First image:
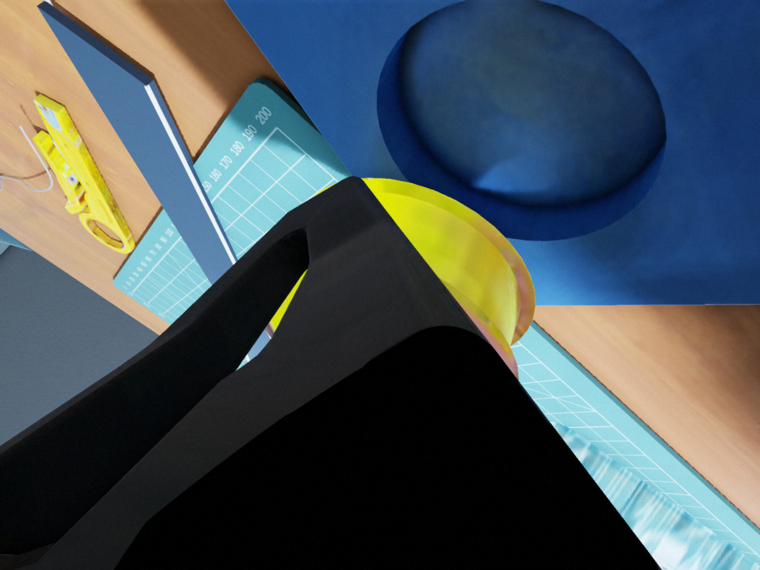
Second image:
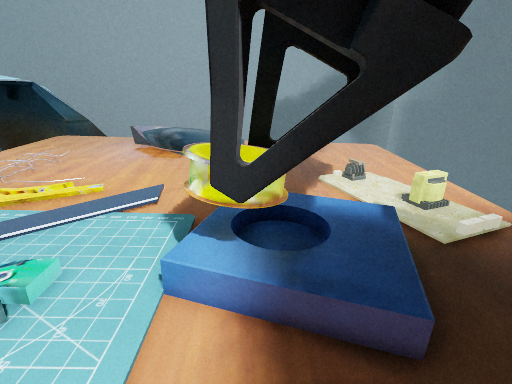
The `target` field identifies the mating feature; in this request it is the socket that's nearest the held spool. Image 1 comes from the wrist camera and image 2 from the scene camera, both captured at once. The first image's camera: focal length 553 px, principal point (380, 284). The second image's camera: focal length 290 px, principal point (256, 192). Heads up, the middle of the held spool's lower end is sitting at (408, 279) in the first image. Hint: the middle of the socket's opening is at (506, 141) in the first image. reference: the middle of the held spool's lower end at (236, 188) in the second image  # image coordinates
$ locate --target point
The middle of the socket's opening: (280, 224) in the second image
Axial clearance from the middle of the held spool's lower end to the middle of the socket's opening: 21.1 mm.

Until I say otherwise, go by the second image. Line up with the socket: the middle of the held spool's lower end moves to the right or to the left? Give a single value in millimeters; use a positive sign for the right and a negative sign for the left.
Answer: 22.0

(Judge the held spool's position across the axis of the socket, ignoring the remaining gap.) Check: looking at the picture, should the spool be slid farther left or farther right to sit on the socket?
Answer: Farther right

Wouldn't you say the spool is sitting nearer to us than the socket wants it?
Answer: Yes

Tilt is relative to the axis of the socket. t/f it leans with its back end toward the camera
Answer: false

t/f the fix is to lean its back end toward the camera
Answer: true

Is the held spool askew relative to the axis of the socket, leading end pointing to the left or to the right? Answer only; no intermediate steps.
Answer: left

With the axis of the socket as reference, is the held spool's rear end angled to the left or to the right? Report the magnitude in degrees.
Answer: right, 5°
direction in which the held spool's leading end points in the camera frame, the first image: [0.38, -0.72, 0.57]
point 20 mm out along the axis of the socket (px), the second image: (282, 187)
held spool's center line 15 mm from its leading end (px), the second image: (239, 156)
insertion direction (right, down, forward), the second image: [-0.03, 0.94, 0.35]
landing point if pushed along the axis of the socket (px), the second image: (236, 228)
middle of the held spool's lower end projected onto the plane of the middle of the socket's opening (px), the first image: (447, 204)

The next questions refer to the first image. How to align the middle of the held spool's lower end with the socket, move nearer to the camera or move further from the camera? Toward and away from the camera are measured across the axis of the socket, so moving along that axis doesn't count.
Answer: nearer

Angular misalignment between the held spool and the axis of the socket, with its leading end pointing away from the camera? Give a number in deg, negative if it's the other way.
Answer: 5

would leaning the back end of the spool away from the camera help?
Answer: yes
